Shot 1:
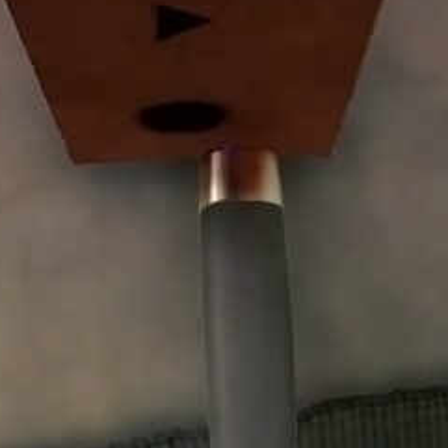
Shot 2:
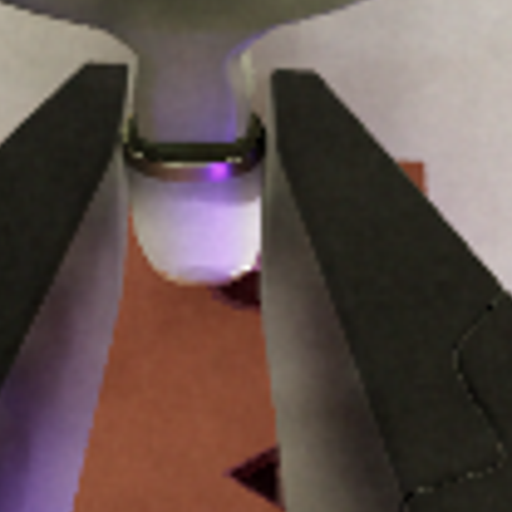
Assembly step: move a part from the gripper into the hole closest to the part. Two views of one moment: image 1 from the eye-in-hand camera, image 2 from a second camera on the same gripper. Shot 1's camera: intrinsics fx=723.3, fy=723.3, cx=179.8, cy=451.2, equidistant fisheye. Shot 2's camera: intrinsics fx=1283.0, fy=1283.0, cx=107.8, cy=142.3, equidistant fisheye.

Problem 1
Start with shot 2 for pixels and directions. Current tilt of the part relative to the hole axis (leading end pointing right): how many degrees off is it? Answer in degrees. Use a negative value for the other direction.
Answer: -1

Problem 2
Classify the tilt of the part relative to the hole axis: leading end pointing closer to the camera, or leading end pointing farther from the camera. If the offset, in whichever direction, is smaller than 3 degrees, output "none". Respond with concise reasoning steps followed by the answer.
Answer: If it were straight, the part would be seen about 16° from end-on
It's seen about 8° from end-on
Its back end leans 16 - 8 = 8° closer to the camera, so its leading end points farther from the camera
Answer: Farther
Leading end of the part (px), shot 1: (237, 158)
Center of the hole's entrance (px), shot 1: (182, 118)
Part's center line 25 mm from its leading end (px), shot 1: (245, 277)
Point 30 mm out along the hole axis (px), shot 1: (187, 263)
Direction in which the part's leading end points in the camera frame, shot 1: [-0.02, -0.98, 0.21]
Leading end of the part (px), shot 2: (202, 254)
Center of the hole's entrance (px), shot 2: (269, 269)
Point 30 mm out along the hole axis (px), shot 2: (279, 205)
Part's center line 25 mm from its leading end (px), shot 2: (200, 225)
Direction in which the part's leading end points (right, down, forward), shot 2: [0.08, 0.23, 0.97]
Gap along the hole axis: 9.4 mm
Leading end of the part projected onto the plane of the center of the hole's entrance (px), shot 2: (202, 271)
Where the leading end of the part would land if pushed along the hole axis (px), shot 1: (235, 115)

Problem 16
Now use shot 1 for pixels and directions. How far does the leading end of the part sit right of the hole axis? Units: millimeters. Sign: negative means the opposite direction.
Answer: +10.0
